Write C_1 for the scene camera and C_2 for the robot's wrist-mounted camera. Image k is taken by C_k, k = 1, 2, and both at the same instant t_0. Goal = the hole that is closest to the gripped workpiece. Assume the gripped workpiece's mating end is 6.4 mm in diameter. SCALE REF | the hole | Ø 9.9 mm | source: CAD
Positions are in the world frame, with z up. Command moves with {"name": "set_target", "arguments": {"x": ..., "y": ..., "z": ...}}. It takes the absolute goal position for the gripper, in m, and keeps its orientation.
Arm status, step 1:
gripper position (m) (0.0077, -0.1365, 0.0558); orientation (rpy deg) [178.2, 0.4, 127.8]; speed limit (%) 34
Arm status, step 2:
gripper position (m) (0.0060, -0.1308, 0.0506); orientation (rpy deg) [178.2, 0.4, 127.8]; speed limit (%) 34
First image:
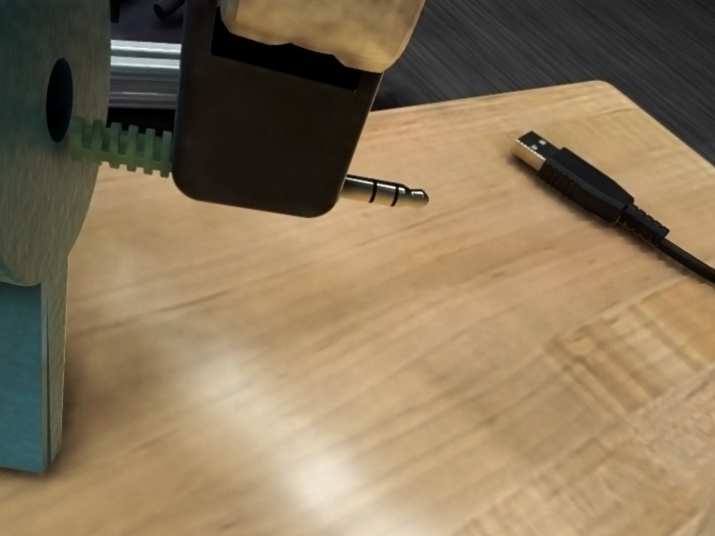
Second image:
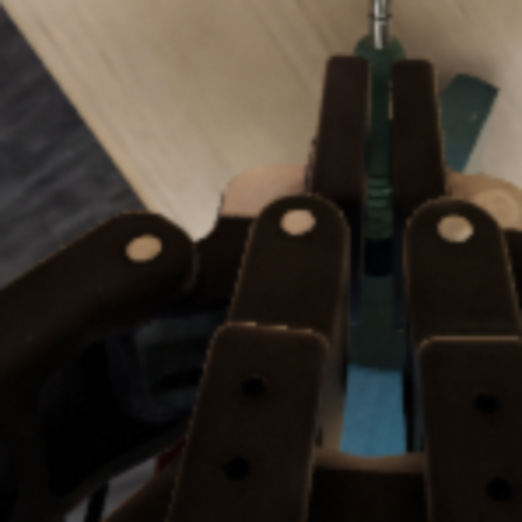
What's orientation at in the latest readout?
[178.2, 0.4, 127.8]
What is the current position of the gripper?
(0.0060, -0.1308, 0.0506)
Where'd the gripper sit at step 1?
(0.0077, -0.1365, 0.0558)
